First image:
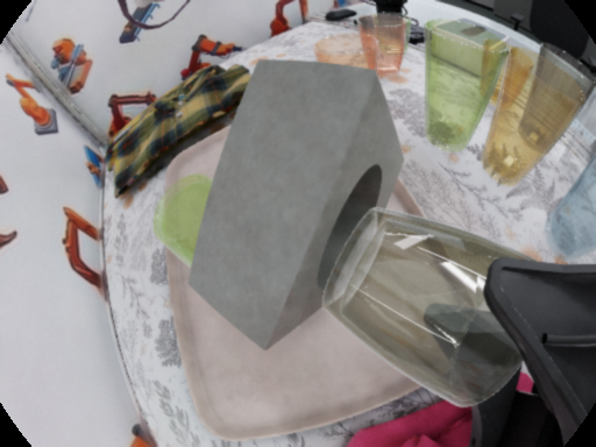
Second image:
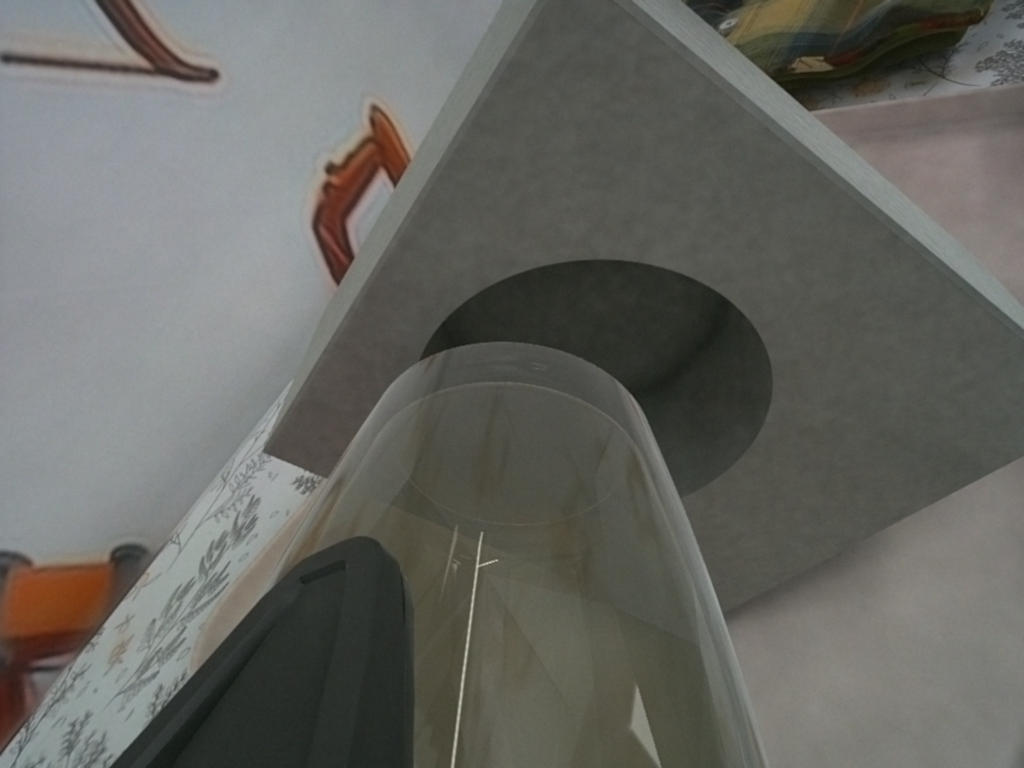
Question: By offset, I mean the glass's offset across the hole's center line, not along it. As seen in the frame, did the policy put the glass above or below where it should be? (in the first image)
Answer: Below
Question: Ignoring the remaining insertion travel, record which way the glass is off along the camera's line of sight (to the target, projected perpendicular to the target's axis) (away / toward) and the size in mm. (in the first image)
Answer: Toward, 8.2 mm
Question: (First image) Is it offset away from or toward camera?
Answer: Toward
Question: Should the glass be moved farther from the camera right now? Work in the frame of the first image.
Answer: Yes
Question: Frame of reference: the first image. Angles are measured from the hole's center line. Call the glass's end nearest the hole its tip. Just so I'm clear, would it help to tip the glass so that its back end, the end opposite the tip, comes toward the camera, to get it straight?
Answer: No
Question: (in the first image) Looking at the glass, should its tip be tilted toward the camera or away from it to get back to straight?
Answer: toward
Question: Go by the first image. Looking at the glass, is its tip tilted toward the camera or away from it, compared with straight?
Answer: away
